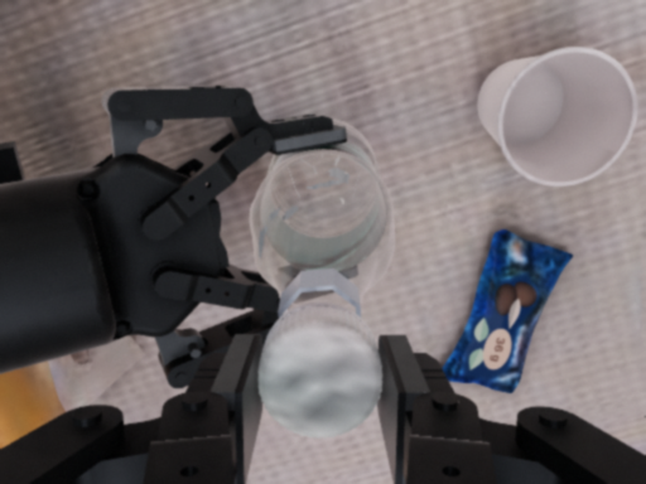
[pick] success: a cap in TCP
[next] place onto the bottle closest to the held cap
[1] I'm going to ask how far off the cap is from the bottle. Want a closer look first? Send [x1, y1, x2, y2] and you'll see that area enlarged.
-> [230, 250, 410, 430]
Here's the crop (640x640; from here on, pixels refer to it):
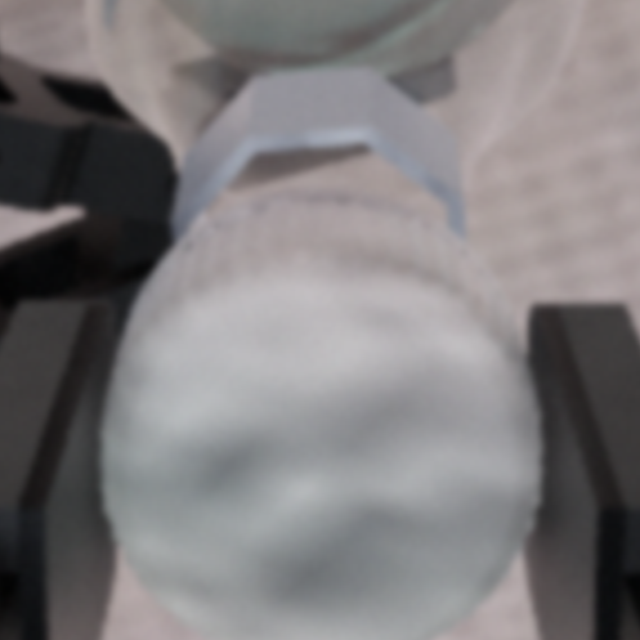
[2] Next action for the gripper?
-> Swing the cap's back end 8 deg away from the camera, pivoting on its leading end. Shift the cap 2 mm towards the camera. Then push it straight on.
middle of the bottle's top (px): [322, 264]
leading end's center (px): [321, 379]
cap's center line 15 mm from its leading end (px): [321, 461]
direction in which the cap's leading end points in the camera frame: [0.00, -0.19, 0.98]
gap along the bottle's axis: 15 mm
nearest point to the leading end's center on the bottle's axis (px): [319, 354]
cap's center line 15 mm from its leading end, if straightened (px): [318, 489]
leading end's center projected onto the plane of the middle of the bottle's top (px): [324, 288]
